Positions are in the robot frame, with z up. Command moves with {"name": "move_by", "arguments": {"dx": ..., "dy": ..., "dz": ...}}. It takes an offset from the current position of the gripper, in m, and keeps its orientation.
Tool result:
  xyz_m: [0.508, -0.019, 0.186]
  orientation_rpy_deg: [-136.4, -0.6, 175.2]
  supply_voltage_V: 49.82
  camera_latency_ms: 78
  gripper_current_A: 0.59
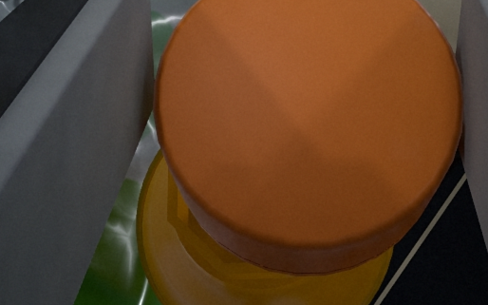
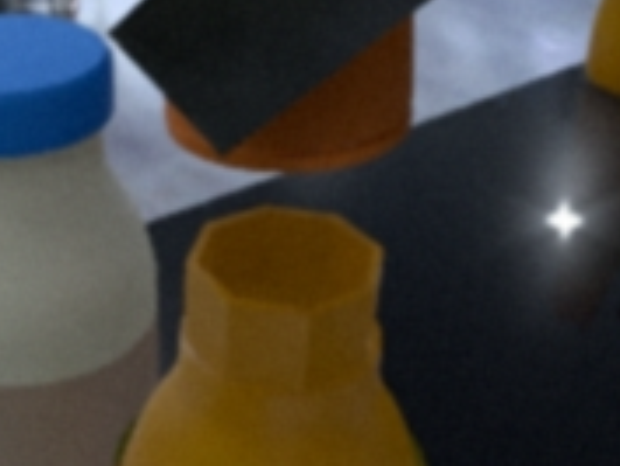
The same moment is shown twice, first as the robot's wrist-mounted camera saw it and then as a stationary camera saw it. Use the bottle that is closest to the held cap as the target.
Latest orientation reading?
[-136.4, -0.6, 175.2]
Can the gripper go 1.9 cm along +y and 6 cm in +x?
{"name": "move_by", "arguments": {"dx": 0.060, "dy": 0.019, "dz": 0.000}}
